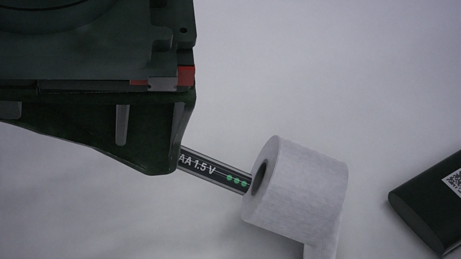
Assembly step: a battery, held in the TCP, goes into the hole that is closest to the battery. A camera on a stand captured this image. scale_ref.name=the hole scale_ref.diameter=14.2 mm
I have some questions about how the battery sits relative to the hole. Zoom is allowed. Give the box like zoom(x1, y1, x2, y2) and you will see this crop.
zoom(170, 130, 290, 250)
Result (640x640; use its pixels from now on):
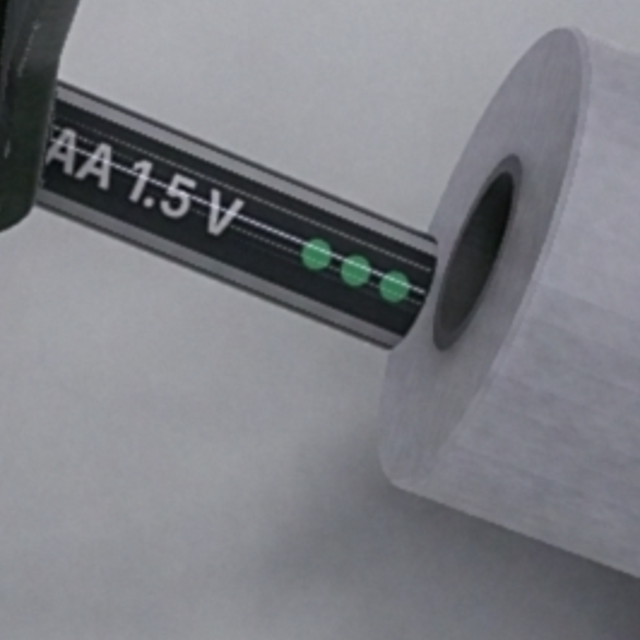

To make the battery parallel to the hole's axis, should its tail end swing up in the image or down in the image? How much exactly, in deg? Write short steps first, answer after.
Leading end at (414, 295)
30 mm back along its center line: (82, 157)
If it were straight, that would be at (76, 165)
The difference has a component of 9.6 px up in the image
At about 12.4 px/mm, that's 9.6 / 12.4 = 0.8 mm
Its tail end leans asin(0.8 / 30) = 2° that way, so its leading end points down in the image
Answer: 2° down

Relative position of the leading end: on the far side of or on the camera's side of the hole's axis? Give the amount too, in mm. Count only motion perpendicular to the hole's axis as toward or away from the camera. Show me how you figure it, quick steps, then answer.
Leading end at (414, 295), hole at (476, 252)
Gap along the axis ≈ 3.0 mm
Pushed straight in, it lands at (447, 308)
Its miss has a component of 6.7 px away from the camera
Scale that way ≈ 2.85 px/mm
Offset = 6.7 / 2.85 = 2.4 mm
Answer: 2.4 mm to the far side

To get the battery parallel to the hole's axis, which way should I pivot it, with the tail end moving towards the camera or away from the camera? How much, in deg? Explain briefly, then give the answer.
If it were straight, the battery would be seen about 77° from end-on
It's seen about 74° from end-on
Its tail end leans 77 - 74 = 3° towards the camera, so its leading end points away from the camera
Answer: 3° away

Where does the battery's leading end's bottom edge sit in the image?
(390, 353)

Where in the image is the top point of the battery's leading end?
(439, 238)

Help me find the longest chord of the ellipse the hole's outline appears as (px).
174

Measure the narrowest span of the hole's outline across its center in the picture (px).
41

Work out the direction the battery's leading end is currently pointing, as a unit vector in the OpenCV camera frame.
[0.90, 0.39, 0.22]

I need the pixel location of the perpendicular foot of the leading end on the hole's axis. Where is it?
(443, 239)
